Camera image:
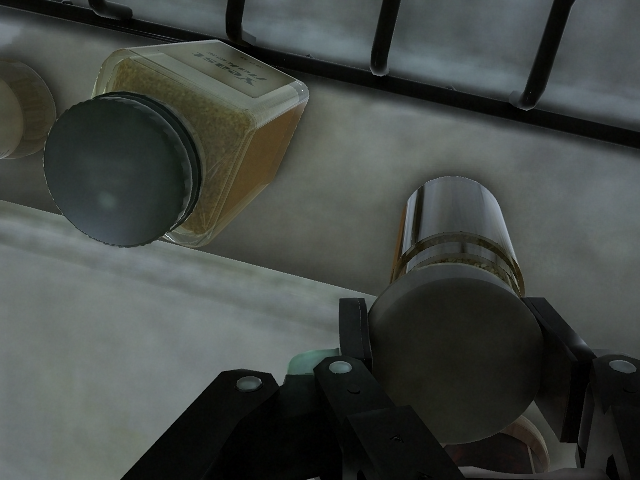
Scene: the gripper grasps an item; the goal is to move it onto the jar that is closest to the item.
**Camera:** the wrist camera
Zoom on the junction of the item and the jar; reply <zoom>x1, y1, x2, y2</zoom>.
<zoom>260, 140, 600, 480</zoom>
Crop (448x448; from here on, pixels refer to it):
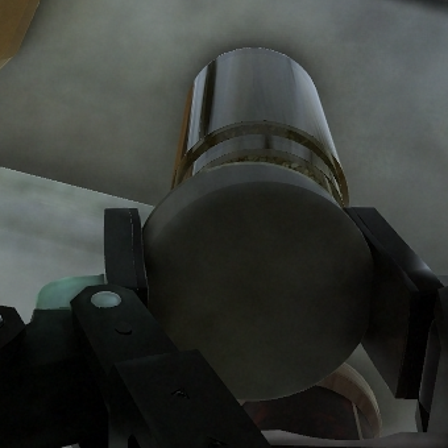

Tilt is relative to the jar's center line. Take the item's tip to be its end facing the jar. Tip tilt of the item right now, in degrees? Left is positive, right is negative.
+11°

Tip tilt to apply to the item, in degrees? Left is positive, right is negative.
-11°

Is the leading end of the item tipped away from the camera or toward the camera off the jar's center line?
Away

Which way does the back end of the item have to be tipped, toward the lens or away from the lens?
Away from the lens

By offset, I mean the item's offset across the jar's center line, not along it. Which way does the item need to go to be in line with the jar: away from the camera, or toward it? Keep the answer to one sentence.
It needs to go away from the camera.

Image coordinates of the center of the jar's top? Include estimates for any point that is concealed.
(258, 226)

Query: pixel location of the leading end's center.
(243, 267)

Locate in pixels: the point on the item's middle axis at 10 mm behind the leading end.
(254, 288)

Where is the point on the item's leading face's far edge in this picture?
(250, 367)

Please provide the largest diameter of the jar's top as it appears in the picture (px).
173 px

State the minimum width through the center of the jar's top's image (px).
149 px

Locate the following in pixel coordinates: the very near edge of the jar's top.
(255, 148)

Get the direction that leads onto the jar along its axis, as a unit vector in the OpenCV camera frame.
[0.18, -0.35, 0.92]

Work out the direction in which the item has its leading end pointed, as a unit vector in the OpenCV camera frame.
[0.01, -0.23, 0.97]

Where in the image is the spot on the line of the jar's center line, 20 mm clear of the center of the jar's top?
(261, 270)

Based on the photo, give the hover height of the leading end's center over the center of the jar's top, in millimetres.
24.4 mm

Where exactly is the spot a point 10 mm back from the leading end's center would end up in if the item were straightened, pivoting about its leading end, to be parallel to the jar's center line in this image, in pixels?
(244, 294)

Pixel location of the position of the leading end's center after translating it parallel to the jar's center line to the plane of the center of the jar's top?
(242, 214)

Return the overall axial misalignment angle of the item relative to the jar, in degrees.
12°
